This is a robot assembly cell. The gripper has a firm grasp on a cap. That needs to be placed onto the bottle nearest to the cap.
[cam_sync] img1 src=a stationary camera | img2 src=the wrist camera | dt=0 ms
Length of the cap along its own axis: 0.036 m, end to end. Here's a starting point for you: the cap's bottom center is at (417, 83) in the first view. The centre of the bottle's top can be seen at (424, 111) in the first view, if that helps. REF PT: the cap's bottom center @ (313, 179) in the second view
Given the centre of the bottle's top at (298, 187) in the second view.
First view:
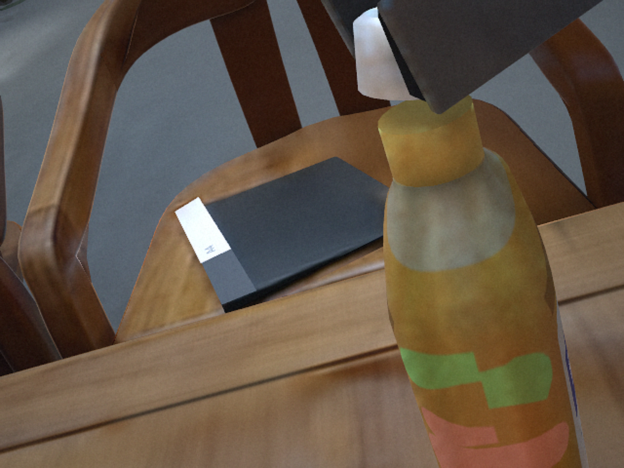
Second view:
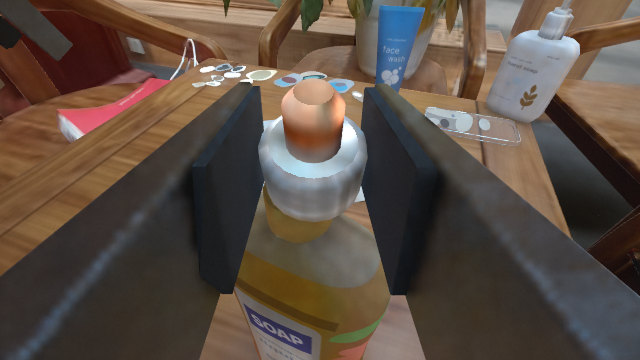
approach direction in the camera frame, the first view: [0.31, 0.82, 0.48]
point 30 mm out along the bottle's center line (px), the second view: (294, 111)
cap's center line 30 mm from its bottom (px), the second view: (313, 111)
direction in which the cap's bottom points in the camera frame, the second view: [-0.02, 0.56, 0.83]
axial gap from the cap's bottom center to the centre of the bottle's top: 5.9 mm
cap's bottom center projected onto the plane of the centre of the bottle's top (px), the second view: (313, 191)
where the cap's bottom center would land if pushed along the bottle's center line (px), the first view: (422, 104)
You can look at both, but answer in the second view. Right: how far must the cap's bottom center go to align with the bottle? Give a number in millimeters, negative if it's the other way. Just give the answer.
-5.0
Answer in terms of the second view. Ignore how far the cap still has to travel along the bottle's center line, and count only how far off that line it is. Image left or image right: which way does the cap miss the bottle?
Image right
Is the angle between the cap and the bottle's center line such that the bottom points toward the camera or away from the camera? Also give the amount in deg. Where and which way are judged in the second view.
away, 13°
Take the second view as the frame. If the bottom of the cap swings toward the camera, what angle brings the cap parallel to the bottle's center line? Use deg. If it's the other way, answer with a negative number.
13
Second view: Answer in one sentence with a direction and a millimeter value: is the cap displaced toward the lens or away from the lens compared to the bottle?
It is displaced 2.3 mm toward the lens.
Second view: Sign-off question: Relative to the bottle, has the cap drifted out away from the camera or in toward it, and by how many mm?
In toward the camera, 2.3 mm
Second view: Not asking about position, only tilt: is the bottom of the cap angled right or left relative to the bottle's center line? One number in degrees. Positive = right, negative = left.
0
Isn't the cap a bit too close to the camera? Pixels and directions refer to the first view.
No
